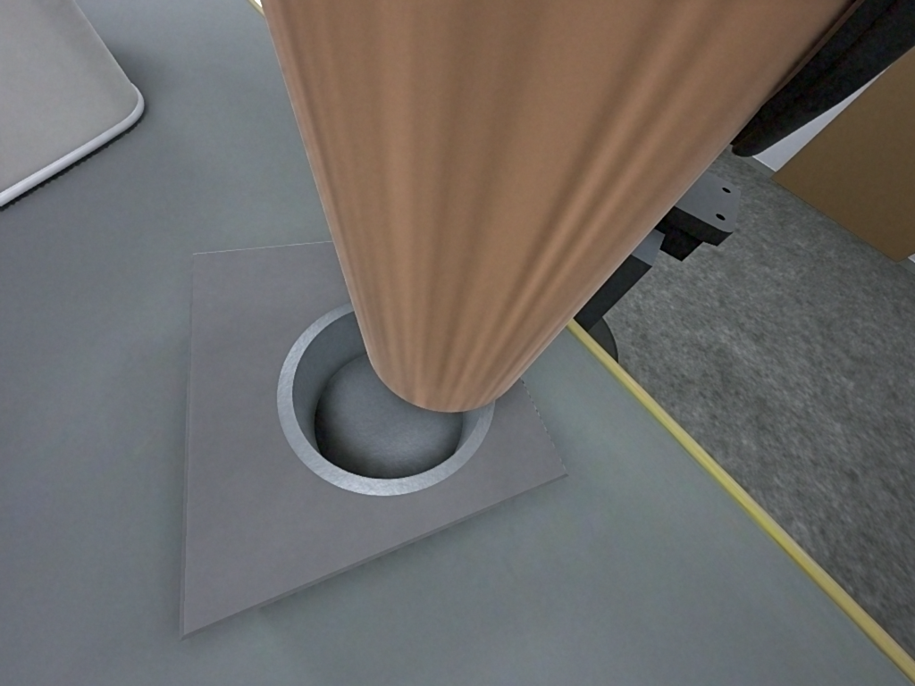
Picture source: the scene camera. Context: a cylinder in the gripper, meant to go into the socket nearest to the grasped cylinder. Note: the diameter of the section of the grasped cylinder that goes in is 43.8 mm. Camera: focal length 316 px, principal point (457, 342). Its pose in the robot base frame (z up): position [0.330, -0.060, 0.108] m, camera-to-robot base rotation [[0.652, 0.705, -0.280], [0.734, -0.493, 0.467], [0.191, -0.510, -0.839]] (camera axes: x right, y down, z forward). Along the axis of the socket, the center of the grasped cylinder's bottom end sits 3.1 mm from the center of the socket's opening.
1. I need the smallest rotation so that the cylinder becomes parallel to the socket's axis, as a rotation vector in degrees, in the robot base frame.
[-6, -1, 0]
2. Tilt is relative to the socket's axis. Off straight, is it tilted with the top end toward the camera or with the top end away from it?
Top toward
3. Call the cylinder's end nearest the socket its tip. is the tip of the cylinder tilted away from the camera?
yes
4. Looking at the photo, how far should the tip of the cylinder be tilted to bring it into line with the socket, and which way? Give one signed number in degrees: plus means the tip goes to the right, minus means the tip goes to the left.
-3°
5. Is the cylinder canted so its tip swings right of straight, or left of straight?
Right
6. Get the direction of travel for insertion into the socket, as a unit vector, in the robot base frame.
[0.00, 0.00, -1.00]
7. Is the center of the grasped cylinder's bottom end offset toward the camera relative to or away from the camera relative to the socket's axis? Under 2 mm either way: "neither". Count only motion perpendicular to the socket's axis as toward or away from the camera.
Away
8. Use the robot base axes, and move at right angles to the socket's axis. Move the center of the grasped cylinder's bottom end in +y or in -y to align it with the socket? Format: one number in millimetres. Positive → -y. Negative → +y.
19
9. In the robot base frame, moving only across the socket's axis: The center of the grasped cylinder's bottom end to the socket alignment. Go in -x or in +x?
+x
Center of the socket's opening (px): (394, 378)
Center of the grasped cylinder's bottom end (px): (448, 332)
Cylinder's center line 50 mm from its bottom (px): (488, 152)
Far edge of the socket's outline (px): (412, 306)
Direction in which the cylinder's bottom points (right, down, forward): [-0.13, 0.44, 0.89]
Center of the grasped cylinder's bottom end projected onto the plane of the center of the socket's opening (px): (446, 338)
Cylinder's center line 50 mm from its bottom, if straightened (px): (509, 137)
